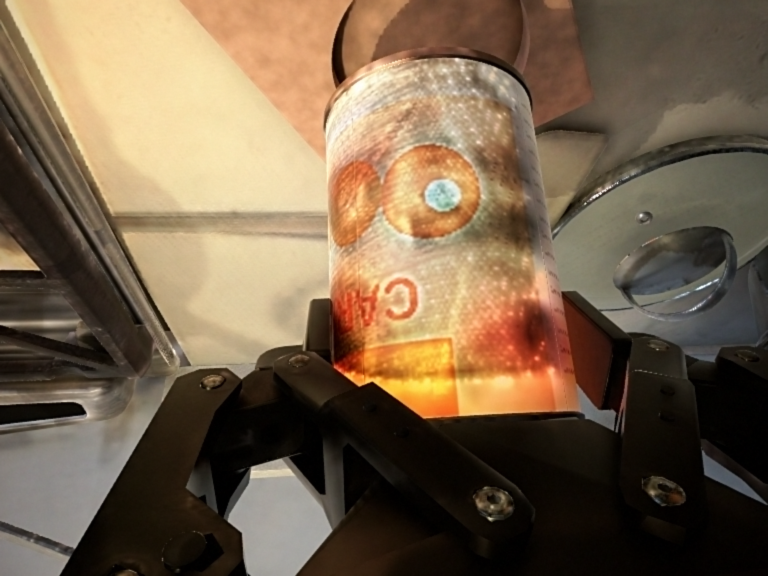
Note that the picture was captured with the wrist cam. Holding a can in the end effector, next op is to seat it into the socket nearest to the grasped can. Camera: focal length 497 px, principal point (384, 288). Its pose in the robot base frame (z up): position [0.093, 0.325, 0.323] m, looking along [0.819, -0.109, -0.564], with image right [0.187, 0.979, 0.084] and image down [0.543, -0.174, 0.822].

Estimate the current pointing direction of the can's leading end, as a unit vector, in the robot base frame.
[-0.29, 0.08, -0.95]
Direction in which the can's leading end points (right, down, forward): [-0.05, -0.96, 0.29]

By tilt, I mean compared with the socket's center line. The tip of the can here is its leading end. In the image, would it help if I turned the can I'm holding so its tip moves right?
No

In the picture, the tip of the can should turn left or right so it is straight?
left
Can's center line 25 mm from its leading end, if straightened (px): (435, 170)

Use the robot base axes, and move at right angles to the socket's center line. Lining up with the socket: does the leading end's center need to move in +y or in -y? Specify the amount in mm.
6 mm +y

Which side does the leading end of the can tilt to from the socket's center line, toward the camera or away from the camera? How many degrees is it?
17 degrees toward

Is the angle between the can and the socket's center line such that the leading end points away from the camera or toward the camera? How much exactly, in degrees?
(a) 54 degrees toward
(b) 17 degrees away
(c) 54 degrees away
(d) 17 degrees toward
d

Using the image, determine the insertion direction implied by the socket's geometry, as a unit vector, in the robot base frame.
[0.00, 0.00, -1.00]
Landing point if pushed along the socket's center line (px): (414, 67)
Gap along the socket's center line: 35 mm
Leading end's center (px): (426, 123)
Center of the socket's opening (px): (430, 64)
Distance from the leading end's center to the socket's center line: 6 mm
